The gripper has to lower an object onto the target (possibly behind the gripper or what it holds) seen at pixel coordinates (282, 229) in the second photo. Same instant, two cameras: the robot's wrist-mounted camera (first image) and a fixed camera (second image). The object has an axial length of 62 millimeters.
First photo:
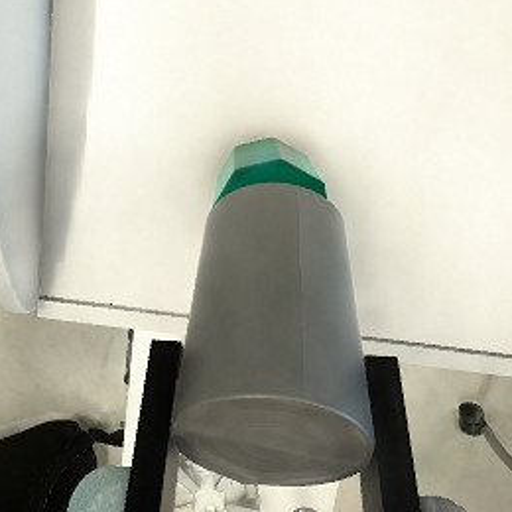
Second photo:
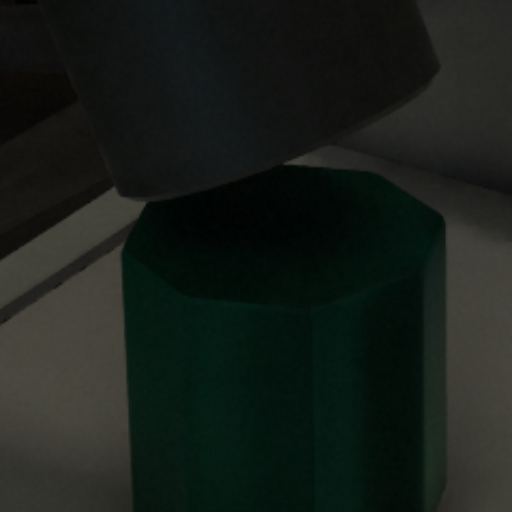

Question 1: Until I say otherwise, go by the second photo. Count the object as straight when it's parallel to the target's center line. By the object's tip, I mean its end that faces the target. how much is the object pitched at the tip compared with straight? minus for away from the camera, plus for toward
+16°
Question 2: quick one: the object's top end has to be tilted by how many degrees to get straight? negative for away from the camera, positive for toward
+16°
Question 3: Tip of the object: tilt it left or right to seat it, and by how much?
Left by 20°
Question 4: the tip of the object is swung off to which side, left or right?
right
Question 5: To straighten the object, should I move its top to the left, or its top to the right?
Top to the right
